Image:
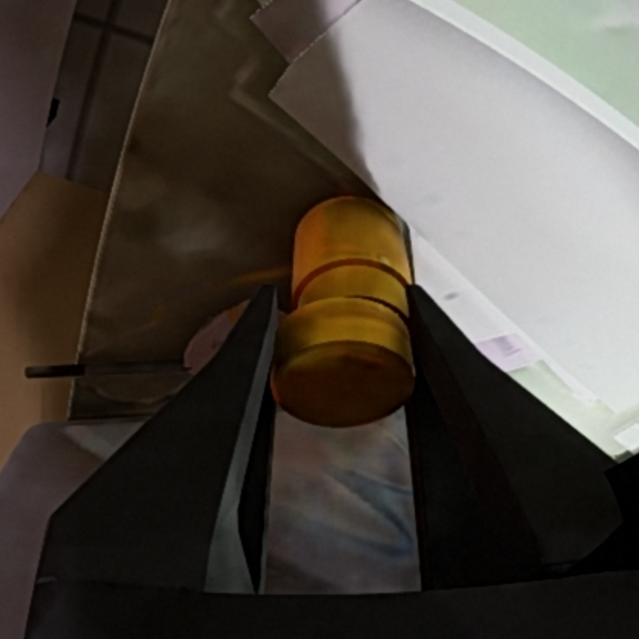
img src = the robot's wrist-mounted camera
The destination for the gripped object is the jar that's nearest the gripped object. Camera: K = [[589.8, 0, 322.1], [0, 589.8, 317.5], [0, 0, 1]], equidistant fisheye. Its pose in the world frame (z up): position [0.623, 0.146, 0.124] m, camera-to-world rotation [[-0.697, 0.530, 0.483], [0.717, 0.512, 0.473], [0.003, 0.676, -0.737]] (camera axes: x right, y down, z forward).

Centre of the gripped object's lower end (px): [341, 347]
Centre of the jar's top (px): [355, 340]
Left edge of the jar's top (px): [296, 343]
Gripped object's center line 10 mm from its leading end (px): [343, 385]
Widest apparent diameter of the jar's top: 117 px
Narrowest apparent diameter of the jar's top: 83 px
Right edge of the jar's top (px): [414, 337]
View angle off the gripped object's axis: 48.5°
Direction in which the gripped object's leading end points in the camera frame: [-0.02, -0.71, 0.70]
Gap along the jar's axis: 0.12 cm
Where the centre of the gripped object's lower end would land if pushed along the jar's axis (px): [341, 342]
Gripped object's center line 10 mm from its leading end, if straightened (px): [342, 383]
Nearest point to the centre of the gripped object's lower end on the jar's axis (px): [355, 344]
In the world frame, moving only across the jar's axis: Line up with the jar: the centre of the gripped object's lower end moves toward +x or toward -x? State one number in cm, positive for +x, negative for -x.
-0.25
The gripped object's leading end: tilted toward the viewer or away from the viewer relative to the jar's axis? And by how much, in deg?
Toward, 3.0°
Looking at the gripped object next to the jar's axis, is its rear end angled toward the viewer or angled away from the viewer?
Away
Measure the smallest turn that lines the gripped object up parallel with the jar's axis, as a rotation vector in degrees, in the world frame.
[3, -2, 0]
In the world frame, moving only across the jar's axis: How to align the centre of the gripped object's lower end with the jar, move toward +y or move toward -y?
+y
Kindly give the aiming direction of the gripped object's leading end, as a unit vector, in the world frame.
[-0.03, -0.05, -1.00]
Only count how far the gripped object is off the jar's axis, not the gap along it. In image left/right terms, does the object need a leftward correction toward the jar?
No
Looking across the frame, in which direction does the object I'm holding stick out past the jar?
To the left.
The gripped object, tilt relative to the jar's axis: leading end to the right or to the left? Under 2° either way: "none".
none
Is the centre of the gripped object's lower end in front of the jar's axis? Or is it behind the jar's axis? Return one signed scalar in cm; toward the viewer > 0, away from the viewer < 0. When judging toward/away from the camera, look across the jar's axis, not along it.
-0.05
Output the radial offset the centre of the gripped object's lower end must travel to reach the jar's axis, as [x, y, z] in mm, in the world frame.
[-2.5, 1.6, 0.0]
